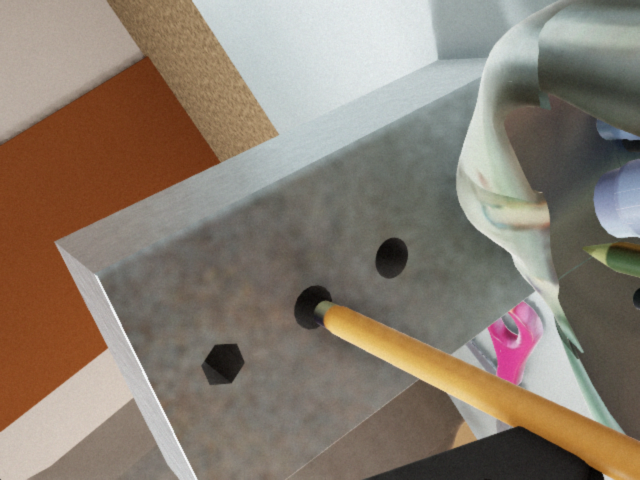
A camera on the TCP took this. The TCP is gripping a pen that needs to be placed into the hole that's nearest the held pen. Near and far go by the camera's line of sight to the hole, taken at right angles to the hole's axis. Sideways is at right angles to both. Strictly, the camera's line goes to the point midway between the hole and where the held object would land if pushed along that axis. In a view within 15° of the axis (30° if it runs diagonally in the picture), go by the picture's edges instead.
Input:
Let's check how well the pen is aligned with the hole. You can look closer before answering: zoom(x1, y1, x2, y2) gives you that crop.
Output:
zoom(260, 250, 390, 380)
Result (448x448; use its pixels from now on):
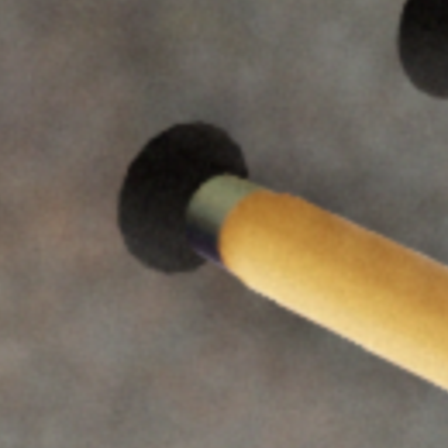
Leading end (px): (210, 211)
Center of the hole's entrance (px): (184, 198)
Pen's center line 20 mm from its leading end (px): (380, 294)
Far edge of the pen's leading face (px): (238, 225)
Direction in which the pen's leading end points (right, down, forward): [-0.59, -0.21, 0.78]

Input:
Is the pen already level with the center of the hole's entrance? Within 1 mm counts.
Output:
Yes
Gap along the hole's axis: 0.6 mm
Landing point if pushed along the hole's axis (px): (205, 209)
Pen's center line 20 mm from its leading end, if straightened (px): (369, 289)

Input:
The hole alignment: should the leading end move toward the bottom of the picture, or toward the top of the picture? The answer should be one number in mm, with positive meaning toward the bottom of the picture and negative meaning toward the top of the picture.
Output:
0.0

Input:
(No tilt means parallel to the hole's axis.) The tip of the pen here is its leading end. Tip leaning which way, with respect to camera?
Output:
Toward the camera.

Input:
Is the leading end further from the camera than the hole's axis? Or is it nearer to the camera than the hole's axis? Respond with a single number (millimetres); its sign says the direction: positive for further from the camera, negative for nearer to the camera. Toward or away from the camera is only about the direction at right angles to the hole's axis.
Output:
2.3

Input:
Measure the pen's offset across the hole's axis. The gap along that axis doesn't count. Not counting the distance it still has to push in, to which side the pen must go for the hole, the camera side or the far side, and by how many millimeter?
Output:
To the camera side, 2.3 mm.
